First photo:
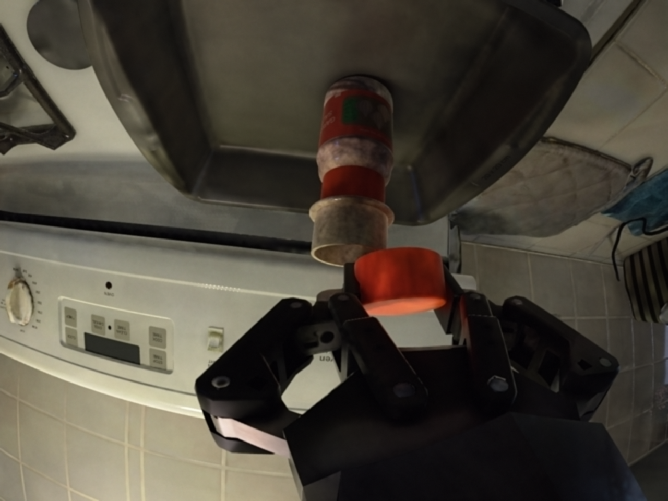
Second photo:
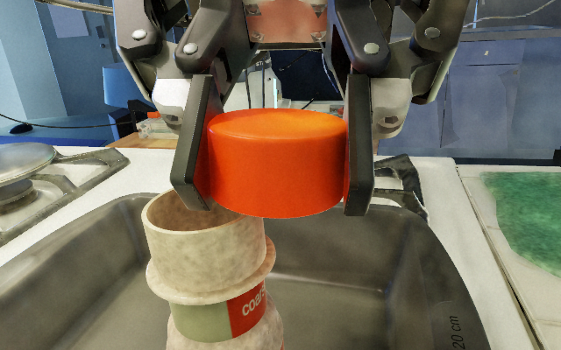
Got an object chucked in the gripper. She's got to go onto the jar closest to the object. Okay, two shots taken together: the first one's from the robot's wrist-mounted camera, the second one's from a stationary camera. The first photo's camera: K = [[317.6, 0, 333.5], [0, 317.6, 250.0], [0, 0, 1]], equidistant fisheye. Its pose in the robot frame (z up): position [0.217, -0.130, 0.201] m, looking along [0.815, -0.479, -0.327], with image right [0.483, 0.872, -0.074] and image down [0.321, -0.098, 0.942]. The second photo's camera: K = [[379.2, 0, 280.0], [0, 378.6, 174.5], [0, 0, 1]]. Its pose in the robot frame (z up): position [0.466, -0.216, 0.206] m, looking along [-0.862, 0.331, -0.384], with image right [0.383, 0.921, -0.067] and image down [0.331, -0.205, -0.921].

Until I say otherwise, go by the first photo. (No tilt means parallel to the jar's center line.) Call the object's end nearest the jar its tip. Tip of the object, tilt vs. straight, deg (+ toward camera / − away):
-2°
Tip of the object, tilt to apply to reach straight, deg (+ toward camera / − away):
2°
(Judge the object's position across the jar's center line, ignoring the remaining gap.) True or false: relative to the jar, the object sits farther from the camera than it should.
False
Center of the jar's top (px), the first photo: (348, 257)
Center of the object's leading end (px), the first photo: (398, 263)
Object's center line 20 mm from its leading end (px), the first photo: (401, 302)
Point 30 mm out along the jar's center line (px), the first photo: (345, 316)
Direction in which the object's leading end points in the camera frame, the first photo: [-0.01, -0.93, 0.36]
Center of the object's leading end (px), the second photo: (276, 188)
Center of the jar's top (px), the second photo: (202, 201)
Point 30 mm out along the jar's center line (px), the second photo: (187, 112)
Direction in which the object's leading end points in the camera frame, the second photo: [-0.02, 0.93, 0.36]
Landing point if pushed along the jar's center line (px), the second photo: (277, 195)
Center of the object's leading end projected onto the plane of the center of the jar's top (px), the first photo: (398, 258)
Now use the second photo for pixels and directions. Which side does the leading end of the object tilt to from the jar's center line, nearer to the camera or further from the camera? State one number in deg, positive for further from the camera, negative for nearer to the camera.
-1
